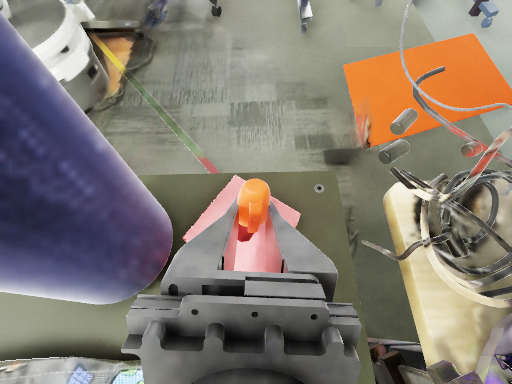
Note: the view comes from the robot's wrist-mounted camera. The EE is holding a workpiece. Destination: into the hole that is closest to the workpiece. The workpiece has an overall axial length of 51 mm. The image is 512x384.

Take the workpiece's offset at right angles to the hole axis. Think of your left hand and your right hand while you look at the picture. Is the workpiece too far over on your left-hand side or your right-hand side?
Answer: It's too far over on the right-hand side.
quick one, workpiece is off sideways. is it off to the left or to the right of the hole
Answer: to the right
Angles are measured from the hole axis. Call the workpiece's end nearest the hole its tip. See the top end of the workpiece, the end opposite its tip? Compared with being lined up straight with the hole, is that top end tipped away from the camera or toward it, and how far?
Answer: Toward the camera, 3 degrees.
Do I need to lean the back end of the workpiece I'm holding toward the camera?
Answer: No.
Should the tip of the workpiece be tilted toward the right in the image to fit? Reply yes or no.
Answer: yes
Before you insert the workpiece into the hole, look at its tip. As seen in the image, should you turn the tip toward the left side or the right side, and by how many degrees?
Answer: The right side, 4 degrees
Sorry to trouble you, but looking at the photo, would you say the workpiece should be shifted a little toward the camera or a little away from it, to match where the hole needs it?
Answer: toward
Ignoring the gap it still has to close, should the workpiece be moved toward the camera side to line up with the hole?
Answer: Yes
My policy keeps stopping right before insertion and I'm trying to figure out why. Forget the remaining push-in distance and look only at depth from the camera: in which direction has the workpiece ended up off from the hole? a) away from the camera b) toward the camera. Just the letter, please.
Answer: a
